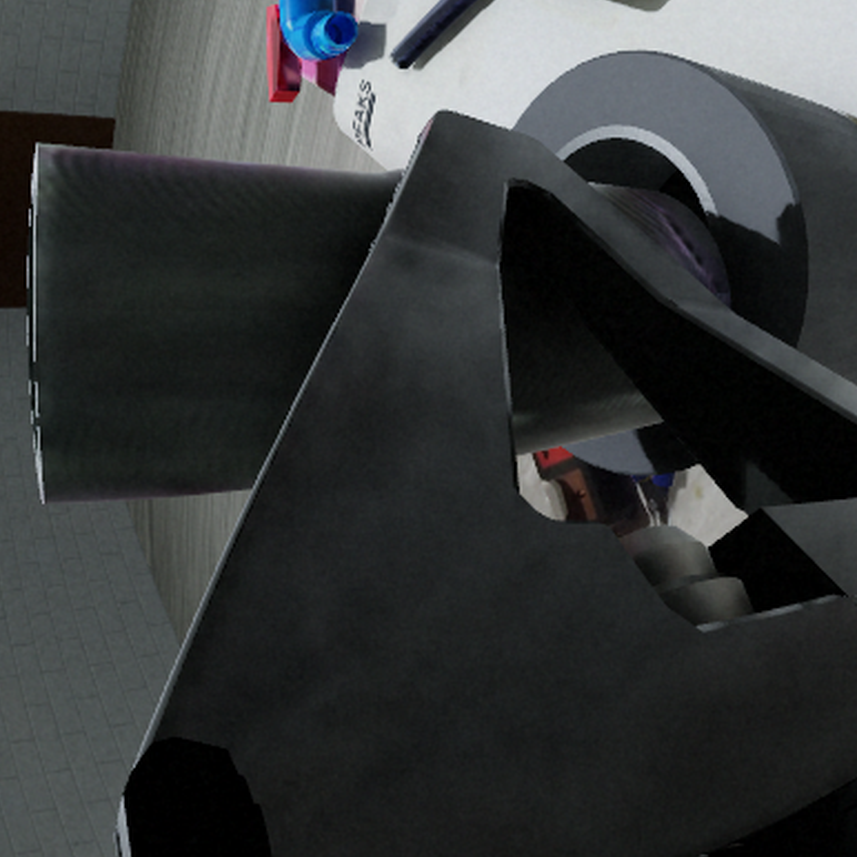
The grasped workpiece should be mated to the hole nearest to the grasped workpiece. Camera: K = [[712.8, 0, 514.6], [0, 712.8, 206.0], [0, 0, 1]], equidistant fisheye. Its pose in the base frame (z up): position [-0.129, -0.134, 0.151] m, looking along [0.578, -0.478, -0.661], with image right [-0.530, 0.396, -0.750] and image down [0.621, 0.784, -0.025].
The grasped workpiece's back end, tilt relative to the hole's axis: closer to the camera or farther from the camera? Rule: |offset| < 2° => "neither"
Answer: neither

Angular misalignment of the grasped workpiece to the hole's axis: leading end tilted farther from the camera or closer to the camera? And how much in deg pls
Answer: closer, 1°

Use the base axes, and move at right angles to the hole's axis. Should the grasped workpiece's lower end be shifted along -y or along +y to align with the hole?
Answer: -y

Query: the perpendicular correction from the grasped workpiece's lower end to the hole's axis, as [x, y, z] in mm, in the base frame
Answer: [2.2, -10.1, 0.0]

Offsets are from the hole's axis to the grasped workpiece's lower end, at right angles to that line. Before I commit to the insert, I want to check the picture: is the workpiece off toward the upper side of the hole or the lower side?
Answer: It's off toward the lower side in the picture.

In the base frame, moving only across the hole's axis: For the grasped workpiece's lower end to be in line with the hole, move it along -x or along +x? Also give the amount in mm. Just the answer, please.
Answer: +x, 2 mm

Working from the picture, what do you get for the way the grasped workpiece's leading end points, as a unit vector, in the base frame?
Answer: [0.01, 0.04, -1.00]

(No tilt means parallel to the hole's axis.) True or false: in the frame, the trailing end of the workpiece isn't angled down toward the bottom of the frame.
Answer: True

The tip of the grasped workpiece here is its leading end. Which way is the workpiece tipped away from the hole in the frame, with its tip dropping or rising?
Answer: dropping

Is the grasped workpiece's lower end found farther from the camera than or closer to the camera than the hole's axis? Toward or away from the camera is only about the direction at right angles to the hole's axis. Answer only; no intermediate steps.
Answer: closer

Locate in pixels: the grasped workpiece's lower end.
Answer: [635, 307]

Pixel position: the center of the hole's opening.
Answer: [609, 264]

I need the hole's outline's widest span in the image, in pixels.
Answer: 254 px

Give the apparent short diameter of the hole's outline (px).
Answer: 188 px

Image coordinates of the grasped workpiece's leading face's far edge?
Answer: [554, 311]

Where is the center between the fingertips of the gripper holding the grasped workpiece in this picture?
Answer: [412, 255]

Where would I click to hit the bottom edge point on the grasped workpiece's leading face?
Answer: [640, 423]

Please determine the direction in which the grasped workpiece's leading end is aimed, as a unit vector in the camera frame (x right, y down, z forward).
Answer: [0.76, 0.06, 0.65]

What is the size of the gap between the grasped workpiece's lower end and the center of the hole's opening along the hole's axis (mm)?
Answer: 3 mm

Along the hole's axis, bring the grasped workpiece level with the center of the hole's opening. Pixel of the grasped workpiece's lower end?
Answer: [644, 306]
